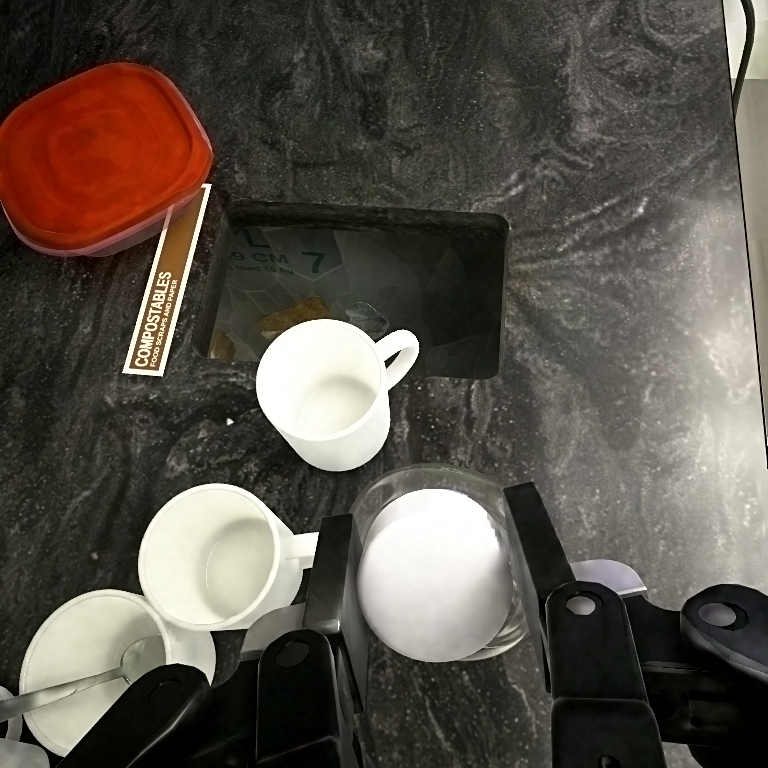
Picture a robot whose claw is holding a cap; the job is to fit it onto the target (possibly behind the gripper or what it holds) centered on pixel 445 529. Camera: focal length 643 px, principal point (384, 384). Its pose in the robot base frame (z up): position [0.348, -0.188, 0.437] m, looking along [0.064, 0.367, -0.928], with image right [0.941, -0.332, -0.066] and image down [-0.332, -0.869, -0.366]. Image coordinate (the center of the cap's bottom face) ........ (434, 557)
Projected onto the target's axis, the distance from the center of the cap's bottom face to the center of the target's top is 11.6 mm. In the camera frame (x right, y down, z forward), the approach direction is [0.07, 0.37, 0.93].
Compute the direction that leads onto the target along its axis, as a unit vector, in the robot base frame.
[0.00, 0.00, -1.00]
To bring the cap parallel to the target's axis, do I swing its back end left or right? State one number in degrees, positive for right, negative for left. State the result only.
1.4
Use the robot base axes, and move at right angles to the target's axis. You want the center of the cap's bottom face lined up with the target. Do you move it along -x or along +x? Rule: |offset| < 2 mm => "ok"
+x
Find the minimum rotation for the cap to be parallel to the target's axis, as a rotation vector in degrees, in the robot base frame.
[-25, 10, 0]
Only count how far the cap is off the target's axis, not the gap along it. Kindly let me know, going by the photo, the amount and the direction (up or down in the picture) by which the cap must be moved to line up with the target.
Up, 8 mm
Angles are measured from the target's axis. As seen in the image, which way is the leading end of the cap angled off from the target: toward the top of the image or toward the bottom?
top
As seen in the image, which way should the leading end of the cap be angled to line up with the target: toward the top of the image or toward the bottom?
bottom
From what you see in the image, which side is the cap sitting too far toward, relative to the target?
The left
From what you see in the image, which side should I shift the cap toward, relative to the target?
The right
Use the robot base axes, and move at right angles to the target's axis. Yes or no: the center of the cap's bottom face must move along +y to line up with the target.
Yes
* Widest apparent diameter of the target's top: 86 px
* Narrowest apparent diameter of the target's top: 83 px
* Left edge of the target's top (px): (403, 530)
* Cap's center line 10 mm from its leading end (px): (434, 575)
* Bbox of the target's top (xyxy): [403, 488, 488, 573]
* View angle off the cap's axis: 20.5°
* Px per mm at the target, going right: 4.1
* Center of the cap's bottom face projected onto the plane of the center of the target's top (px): (434, 563)
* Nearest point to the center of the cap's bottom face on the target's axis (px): (446, 521)
